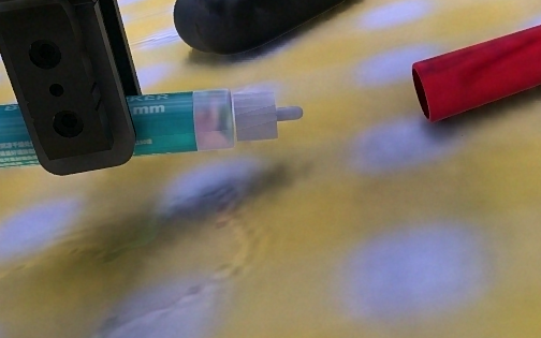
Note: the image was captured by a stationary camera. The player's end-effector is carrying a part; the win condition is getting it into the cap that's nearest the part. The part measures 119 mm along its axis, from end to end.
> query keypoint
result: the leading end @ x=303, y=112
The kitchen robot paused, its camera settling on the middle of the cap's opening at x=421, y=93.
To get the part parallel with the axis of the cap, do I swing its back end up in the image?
No

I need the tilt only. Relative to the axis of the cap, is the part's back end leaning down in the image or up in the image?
Up

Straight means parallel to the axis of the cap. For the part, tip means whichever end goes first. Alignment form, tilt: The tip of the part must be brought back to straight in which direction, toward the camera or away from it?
The tip must be brought back 5.0° toward the camera.

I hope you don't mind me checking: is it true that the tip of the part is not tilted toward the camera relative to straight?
Yes
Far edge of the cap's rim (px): x=417, y=94
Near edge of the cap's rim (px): x=425, y=92
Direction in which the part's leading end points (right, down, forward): [0.99, -0.09, 0.12]
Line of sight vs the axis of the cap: 81.1°

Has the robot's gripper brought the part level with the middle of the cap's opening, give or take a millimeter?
No
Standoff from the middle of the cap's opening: 31 mm
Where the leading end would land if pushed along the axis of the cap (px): x=416, y=75
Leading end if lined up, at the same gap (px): x=309, y=130
